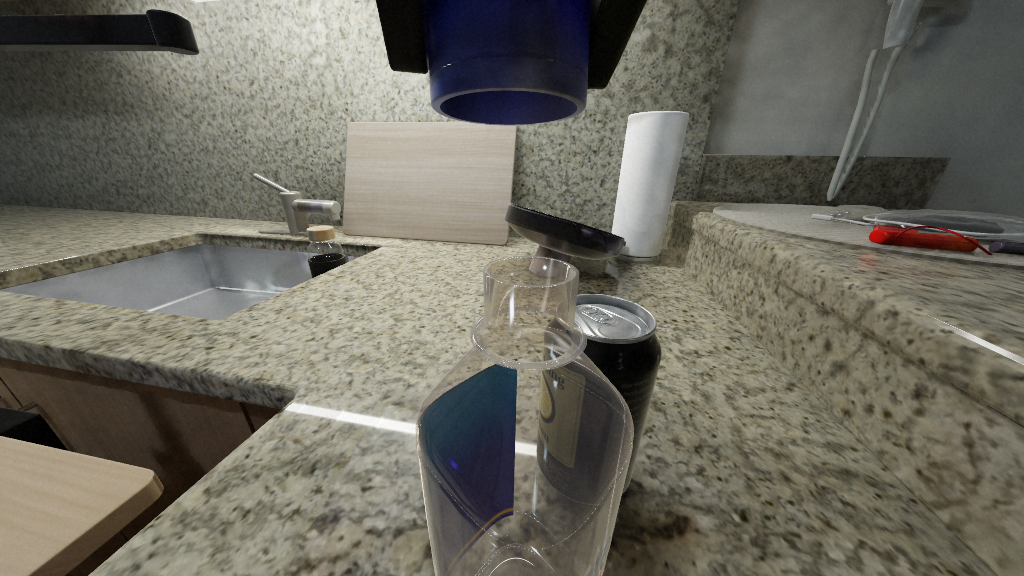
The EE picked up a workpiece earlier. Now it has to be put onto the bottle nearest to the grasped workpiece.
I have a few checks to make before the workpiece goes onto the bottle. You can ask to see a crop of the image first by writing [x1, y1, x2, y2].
[240, 0, 790, 550]
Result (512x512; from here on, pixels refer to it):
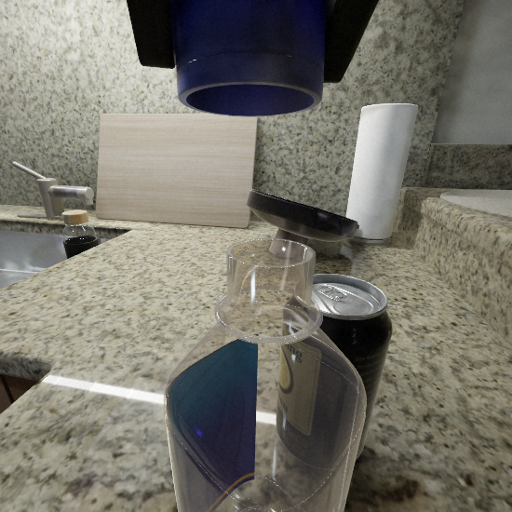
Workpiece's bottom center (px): (250, 103)
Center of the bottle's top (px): (270, 251)
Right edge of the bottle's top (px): (315, 252)
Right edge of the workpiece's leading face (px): (320, 103)
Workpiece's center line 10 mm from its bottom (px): (250, 49)
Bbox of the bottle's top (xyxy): [226, 238, 316, 268]
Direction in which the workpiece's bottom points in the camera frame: [0.00, 0.95, 0.30]
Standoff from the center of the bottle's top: 35.9 mm
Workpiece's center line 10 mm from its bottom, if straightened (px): (250, 47)
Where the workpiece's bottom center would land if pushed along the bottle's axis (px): (248, 257)
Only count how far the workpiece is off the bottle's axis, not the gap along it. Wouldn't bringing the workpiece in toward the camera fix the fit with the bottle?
No
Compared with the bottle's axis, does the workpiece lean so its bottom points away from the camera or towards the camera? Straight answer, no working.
Towards
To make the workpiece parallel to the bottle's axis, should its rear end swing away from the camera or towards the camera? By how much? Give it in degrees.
5 deg towards
